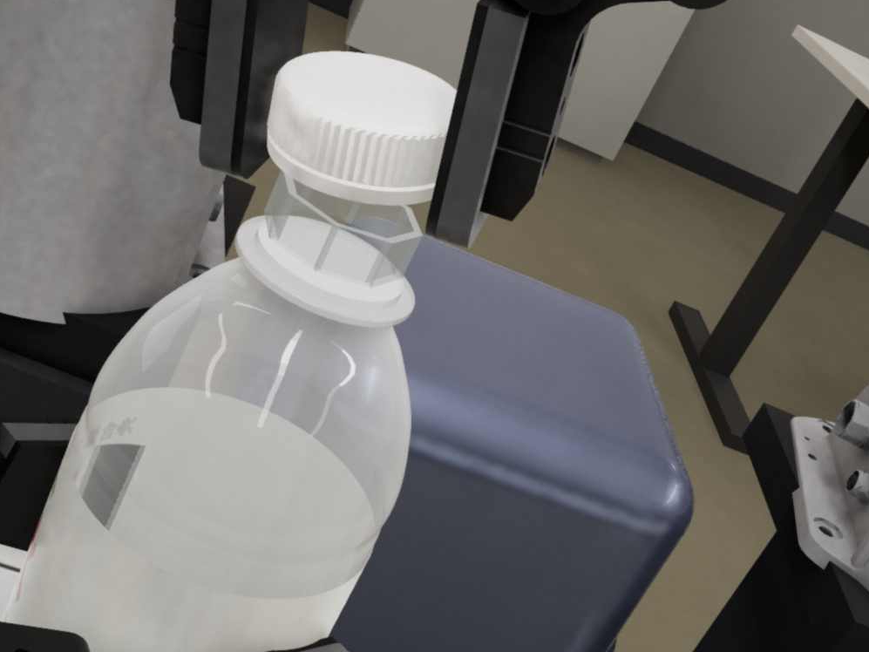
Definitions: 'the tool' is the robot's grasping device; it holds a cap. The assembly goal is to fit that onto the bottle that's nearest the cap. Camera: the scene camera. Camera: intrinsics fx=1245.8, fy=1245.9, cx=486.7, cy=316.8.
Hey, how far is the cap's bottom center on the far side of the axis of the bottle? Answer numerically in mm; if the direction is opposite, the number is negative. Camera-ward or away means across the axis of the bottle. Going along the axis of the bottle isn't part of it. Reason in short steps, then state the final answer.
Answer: Bottom at (361, 160), bottle at (352, 201)
Gap along the axis ≈ 7.8 mm
Pushed straight on, it lands at (342, 203)
Its miss has a component of 5.8 px closer to the camera
Scale that way ≈ 2.31 px/mm
Offset = 5.8 / 2.31 = 2.5 mm
=> -2.5
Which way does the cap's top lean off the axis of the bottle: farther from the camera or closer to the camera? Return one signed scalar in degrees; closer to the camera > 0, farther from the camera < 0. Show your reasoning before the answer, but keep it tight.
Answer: If it were straight, the cap would be seen about 71° from end-on
It's seen about 65° from end-on
Its top leans 71 - 65 = 6° closer to the camera, so its bottom points farther from the camera
=> 6
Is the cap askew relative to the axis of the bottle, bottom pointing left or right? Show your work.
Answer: Bottom at (361, 160)
10 mm back along its center line: (372, 100)
If it were straight, that would be at (387, 103)
The difference has a component of 13.9 px left
At about 6.71 px/mm, that's 13.9 / 6.71 = 2.1 mm
Its top leans asin(2.1 / 10) = 12° that way, so its bottom points right
=> right
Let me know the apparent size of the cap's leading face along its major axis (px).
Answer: 191
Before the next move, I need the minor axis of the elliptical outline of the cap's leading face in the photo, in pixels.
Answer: 81
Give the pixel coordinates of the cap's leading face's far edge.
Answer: (375, 124)
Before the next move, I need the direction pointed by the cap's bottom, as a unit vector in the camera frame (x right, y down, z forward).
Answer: [-0.22, 0.83, 0.51]
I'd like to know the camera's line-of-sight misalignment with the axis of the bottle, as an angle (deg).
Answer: 69
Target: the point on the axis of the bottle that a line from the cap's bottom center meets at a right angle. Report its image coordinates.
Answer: (371, 158)
